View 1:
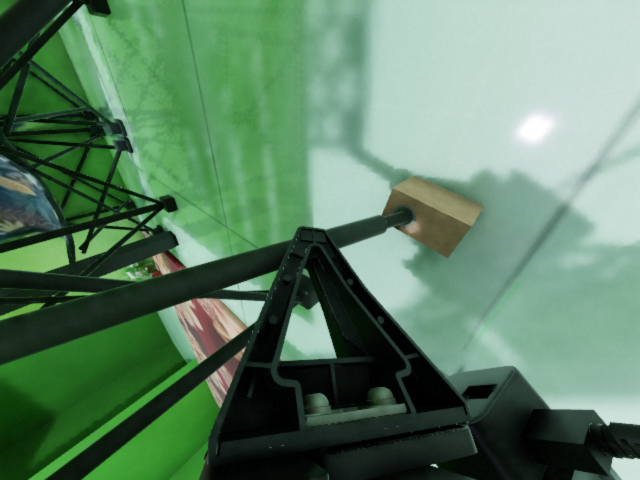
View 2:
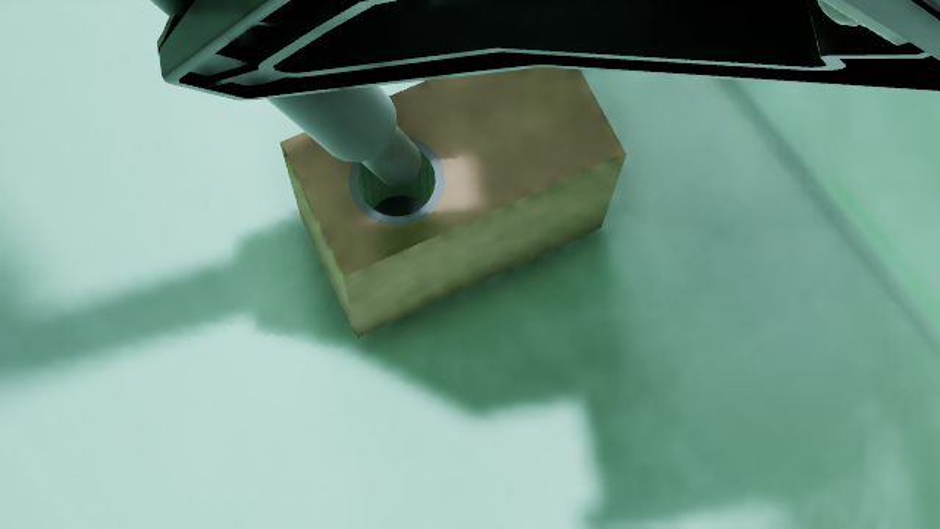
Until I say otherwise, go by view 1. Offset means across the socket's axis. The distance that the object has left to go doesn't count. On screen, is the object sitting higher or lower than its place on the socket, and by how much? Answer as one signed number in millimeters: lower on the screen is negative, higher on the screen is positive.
+1 mm
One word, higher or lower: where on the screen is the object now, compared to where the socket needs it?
higher
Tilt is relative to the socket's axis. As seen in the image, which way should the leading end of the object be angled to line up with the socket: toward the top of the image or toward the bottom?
top
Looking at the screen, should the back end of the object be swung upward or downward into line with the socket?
downward
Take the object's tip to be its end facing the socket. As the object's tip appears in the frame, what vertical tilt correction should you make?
Tip tilted up
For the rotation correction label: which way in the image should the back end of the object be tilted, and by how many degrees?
Right, 15°
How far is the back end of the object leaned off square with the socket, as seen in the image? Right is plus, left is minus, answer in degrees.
-15°
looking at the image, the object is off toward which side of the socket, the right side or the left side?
the right side
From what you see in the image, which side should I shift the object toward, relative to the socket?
The left
